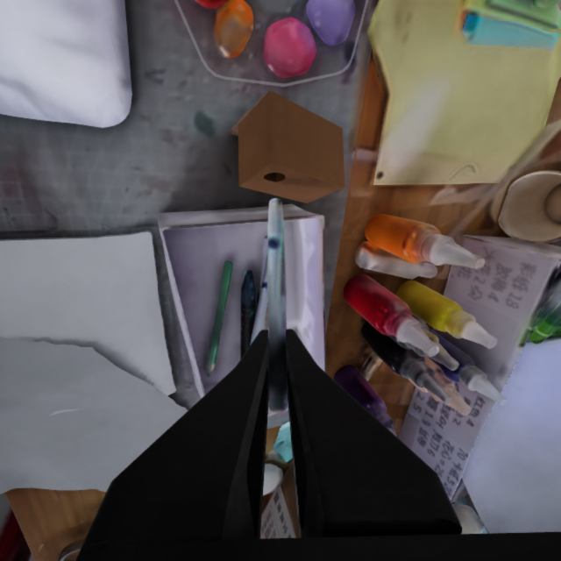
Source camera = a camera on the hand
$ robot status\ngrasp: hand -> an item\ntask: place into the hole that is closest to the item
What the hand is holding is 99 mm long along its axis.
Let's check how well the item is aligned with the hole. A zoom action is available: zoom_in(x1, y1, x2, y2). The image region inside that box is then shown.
zoom_in(230, 160, 350, 280)
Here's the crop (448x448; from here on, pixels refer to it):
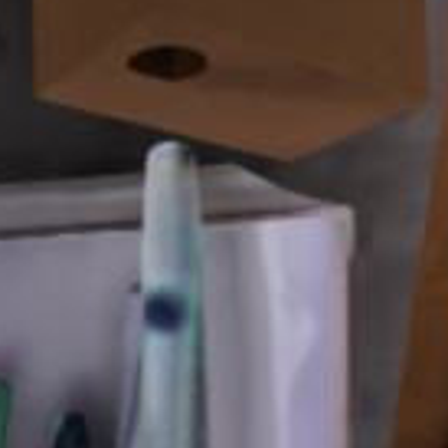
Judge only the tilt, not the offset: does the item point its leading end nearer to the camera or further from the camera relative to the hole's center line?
Further
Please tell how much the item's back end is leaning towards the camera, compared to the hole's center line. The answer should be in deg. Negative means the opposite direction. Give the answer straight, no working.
15
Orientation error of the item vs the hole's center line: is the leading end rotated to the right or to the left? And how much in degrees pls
0 deg
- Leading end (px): (170, 149)
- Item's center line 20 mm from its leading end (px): (172, 281)
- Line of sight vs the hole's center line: 66 deg
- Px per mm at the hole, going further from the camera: 3.2
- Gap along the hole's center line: 12 mm
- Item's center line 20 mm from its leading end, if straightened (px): (174, 295)
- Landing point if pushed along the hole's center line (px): (168, 63)
